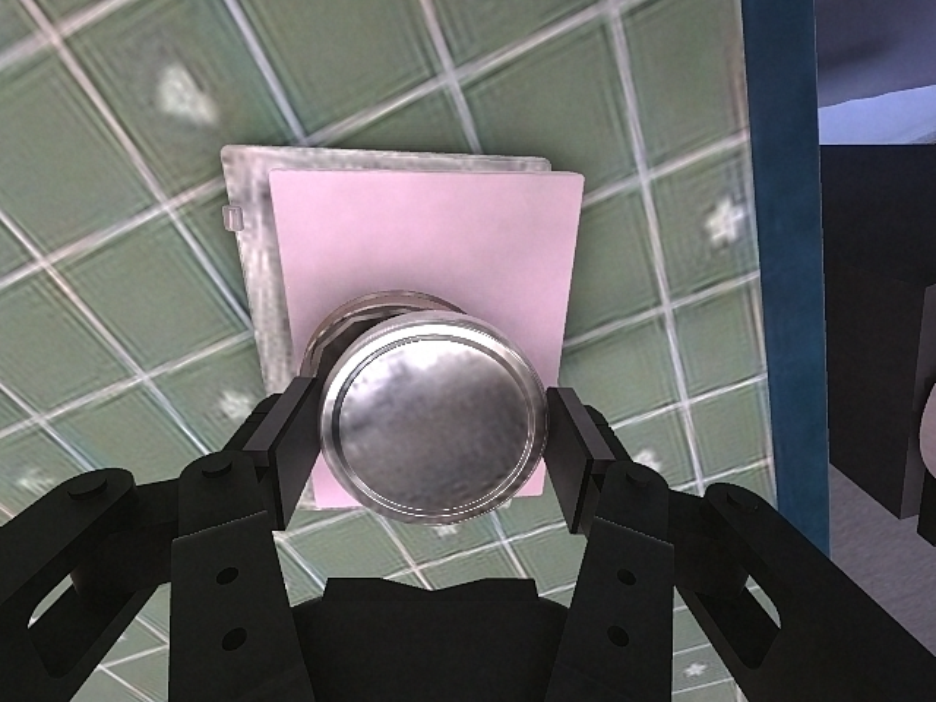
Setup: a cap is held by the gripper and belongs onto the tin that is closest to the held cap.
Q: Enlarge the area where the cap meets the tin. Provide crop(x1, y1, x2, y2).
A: crop(160, 242, 620, 702)
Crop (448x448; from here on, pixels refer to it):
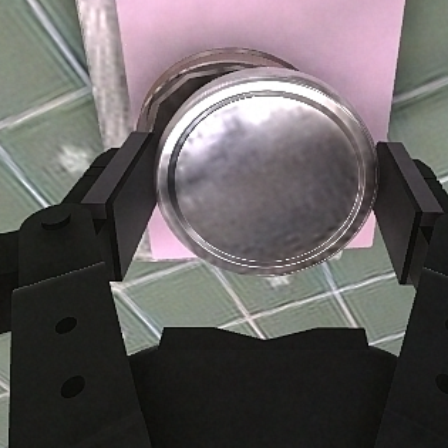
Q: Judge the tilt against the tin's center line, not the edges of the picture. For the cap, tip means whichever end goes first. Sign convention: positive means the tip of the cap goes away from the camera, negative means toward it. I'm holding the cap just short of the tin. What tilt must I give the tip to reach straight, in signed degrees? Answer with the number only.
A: -9
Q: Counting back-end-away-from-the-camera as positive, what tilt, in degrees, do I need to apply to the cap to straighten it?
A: 9 degrees
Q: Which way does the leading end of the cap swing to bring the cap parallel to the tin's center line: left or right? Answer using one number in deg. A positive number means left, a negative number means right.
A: 1
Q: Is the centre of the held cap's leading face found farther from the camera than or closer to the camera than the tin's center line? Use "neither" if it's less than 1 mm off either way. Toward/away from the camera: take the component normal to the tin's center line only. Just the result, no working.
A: neither
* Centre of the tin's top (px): [235, 152]
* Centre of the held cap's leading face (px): [268, 171]
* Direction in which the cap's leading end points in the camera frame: [-0.06, -0.30, 0.95]
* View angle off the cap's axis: 26°
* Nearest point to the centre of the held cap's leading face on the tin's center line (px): [232, 166]
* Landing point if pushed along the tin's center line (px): [268, 156]
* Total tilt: 9°
